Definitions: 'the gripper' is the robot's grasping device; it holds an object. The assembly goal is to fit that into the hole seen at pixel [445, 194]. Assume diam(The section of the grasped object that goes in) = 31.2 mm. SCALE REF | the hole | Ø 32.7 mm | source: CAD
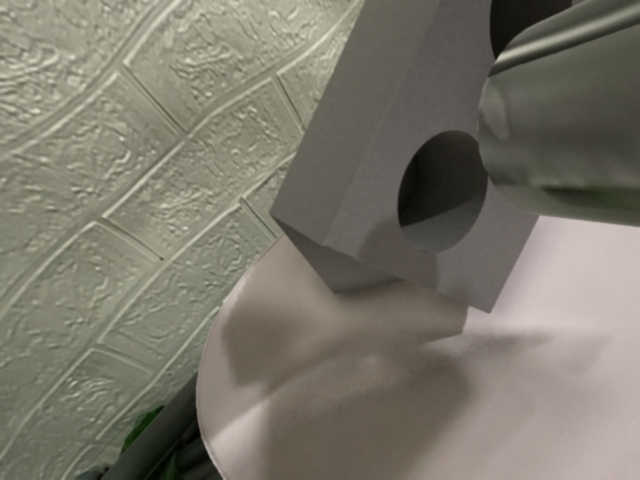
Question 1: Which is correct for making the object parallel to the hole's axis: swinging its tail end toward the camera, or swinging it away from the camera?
Away
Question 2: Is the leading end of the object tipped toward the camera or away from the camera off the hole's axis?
Away
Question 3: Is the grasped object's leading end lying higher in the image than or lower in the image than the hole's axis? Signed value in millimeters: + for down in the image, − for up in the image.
-17.2
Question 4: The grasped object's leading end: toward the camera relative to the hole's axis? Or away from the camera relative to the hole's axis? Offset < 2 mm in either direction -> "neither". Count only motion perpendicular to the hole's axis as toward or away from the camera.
Toward
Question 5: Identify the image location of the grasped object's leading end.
(553, 122)
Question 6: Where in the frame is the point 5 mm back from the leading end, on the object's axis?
(582, 117)
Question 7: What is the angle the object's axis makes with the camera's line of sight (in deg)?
48.4°
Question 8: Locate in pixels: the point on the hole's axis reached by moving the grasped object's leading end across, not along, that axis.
(563, 222)
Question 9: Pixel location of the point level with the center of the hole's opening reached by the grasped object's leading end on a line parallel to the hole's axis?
(424, 119)
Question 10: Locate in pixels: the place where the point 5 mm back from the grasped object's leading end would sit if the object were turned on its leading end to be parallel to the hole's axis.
(585, 122)
